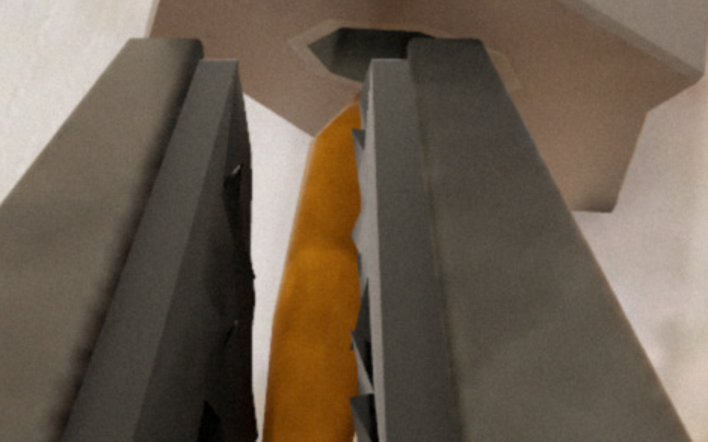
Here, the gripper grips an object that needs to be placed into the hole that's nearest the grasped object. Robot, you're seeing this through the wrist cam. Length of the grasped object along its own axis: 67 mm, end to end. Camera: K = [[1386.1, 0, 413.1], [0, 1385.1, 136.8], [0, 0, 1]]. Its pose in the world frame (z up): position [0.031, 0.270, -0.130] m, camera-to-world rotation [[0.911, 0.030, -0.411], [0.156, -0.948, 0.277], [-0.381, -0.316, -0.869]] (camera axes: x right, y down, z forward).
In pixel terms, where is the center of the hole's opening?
[405, 64]
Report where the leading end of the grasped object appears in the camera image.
[369, 82]
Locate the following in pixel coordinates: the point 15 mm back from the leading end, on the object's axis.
[332, 297]
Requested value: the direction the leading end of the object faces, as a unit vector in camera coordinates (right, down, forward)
[0.14, -0.89, 0.44]
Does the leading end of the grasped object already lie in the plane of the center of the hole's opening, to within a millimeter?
Yes
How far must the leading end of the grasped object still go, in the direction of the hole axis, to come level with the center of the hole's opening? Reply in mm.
0.4 mm
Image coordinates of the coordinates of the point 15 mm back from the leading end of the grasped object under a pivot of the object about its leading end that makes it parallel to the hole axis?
[330, 307]
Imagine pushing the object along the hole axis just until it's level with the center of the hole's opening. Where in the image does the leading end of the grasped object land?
[370, 76]
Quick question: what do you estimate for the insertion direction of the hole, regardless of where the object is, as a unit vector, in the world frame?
[0.00, 1.00, 0.00]
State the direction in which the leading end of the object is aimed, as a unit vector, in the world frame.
[-0.08, 0.99, -0.15]
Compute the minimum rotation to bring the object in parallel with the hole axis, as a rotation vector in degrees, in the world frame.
[9, 0, -5]
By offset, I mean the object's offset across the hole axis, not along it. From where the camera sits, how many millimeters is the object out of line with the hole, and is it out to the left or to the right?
2.1 mm, to the left
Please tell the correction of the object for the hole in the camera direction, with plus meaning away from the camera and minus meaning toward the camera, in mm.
-3.6 mm
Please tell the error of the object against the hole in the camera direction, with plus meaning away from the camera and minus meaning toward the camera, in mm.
+3.6 mm
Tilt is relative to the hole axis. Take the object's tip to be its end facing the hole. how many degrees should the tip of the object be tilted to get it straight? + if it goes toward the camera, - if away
+10°
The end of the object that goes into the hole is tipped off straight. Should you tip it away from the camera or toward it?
toward
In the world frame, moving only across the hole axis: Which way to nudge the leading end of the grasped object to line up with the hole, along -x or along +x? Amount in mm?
3.4 mm +x
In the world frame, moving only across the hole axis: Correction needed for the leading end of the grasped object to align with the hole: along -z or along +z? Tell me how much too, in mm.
2.2 mm +z
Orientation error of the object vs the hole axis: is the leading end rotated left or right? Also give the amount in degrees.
0°
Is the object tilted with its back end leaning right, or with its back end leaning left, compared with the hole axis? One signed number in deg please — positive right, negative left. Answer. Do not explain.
0
